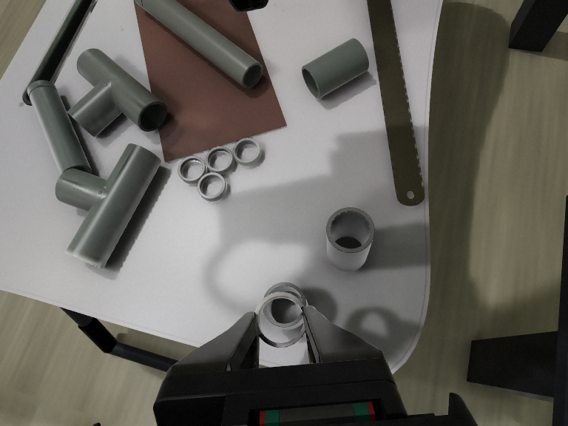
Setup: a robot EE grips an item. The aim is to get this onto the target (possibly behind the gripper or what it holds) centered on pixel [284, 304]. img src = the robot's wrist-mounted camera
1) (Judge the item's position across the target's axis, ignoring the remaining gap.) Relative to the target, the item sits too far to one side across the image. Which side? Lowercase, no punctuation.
right
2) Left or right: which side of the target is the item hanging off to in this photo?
right
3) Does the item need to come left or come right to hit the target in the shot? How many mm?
Left, 2 mm
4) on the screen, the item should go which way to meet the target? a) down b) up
b
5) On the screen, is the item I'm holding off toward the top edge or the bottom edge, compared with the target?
bottom
